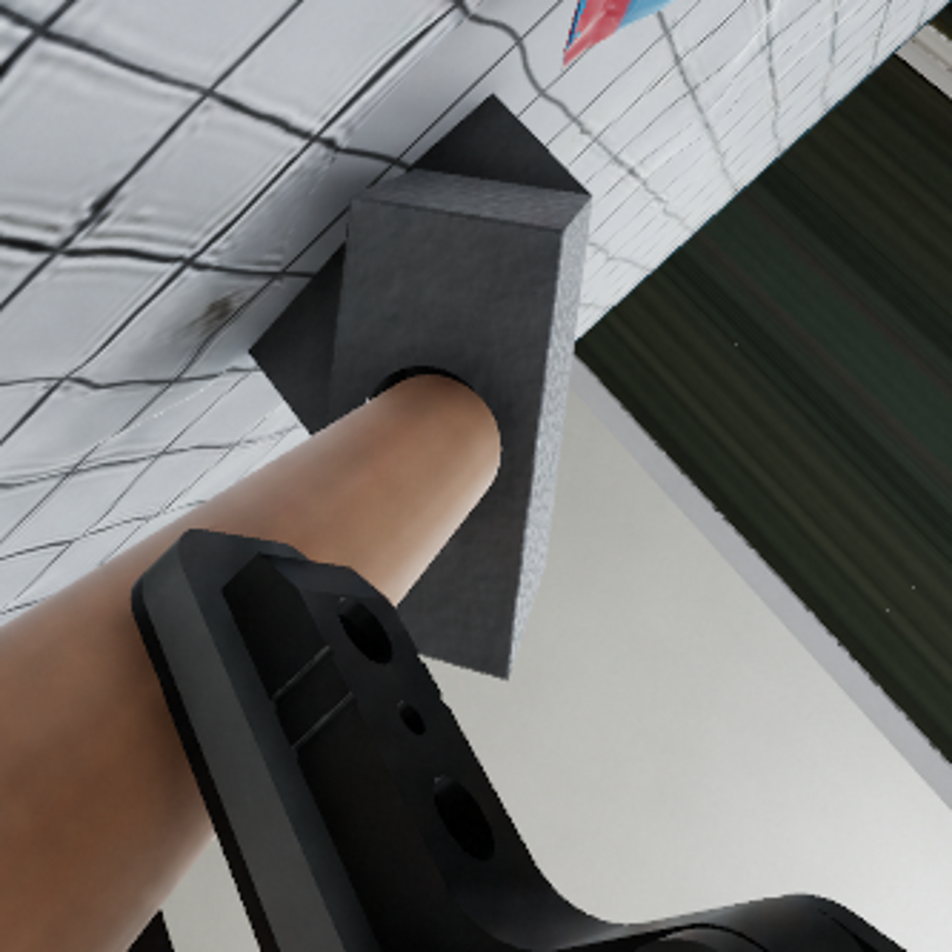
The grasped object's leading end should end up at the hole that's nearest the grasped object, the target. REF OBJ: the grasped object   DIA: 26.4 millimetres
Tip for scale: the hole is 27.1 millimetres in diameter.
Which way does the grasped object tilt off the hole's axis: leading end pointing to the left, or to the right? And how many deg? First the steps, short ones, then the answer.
Leading end at (434, 442)
50 mm back along its center line: (359, 508)
If it were straight, that would be at (362, 543)
The difference has a component of 3.8 px to the left
At about 6.2 px/mm, that's 3.8 / 6.2 = 0.6 mm
Its back end leans asin(0.6 / 50) = 1° that way, so its leading end points to the right
Answer: 1° right

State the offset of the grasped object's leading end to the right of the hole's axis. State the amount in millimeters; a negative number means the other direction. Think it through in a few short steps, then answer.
Leading end at (434, 442), hole at (427, 432)
Gap along the axis ≈ 4.9 mm
Pushed straight in, it lands at (440, 434)
Its miss has a component of 13.3 px to the right
Scale that way ≈ 4.91 px/mm
Offset = 13.3 / 4.91 = 2.7 mm
Answer: 2.7

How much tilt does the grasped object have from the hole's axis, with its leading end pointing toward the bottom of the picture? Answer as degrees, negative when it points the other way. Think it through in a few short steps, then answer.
Leading end at (434, 442)
50 mm back along its center line: (359, 508)
If it were straight, that would be at (362, 543)
The difference has a component of 33.5 px toward the top of the picture
At about 6.29 px/mm, that's 33.5 / 6.29 = 5.3 mm
Its back end leans asin(5.3 / 50) = 6° that way, so its leading end points toward the bottom of the picture
Answer: 6

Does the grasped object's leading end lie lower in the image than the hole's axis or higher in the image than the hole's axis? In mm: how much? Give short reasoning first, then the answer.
Leading end at (434, 442), hole at (427, 432)
Gap along the axis ≈ 4.9 mm
Pushed straight in, it lands at (440, 434)
Its miss has a component of 0.0 px toward the bottom of the picture
Scale that way ≈ 4.91 px/mm
Offset = 0.0 / 4.91 = 0.0 mm
Answer: 0.0 mm

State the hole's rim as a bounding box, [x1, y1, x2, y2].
[362, 366, 494, 499]

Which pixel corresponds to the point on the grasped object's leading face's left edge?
(370, 434)

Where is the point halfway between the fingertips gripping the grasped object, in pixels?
(135, 733)

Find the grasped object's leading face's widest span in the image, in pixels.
140

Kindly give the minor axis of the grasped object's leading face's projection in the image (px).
127
